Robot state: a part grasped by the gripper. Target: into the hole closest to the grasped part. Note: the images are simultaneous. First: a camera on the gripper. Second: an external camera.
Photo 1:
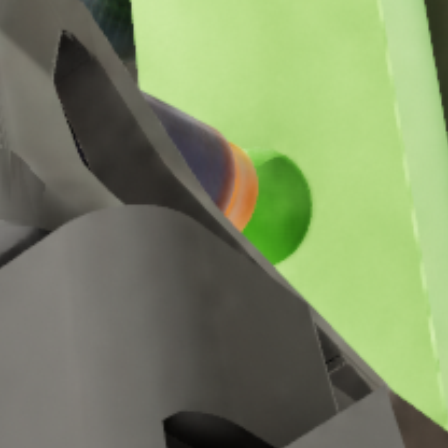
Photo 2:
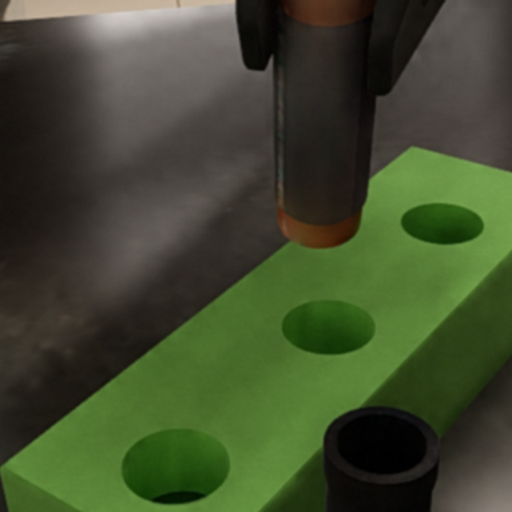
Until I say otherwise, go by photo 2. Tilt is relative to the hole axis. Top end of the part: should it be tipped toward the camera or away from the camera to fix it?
away
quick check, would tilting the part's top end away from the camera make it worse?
no
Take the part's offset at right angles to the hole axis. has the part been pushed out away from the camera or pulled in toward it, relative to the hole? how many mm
pushed out away from the camera, 1.1 mm
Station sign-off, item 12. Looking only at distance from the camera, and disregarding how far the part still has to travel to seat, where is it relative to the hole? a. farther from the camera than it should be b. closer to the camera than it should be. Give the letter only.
a
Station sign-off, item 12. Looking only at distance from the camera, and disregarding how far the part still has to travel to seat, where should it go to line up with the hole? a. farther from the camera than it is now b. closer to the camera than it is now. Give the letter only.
b
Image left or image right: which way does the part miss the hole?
Image left
